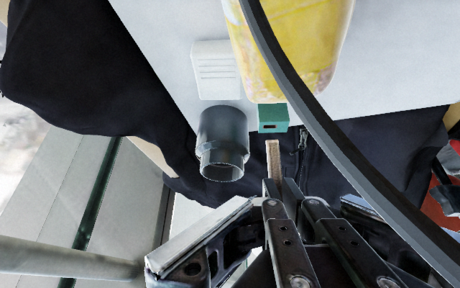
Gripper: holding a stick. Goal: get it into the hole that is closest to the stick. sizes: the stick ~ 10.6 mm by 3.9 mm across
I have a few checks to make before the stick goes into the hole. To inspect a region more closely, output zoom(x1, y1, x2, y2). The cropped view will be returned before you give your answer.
zoom(210, 90, 310, 190)
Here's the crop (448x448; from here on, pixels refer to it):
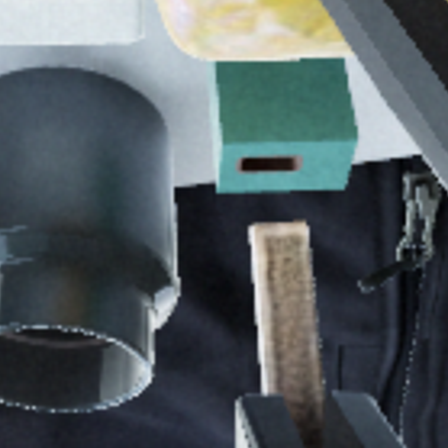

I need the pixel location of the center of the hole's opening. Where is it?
(269, 164)

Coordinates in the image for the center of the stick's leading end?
(278, 225)

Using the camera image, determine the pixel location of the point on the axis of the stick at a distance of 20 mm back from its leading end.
(287, 325)

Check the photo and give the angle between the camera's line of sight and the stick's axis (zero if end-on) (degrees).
65

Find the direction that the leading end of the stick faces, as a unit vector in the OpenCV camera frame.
[-0.01, -0.91, 0.41]

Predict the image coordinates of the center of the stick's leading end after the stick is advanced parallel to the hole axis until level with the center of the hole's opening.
(270, 158)

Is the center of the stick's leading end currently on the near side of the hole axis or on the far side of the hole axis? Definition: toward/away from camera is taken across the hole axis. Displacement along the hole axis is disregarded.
near side

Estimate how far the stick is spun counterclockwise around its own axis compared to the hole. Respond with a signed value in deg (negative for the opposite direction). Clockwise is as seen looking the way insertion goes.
+5

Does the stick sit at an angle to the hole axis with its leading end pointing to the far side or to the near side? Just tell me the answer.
near side

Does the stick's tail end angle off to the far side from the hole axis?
yes

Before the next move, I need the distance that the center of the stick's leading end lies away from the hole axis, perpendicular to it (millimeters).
1.9
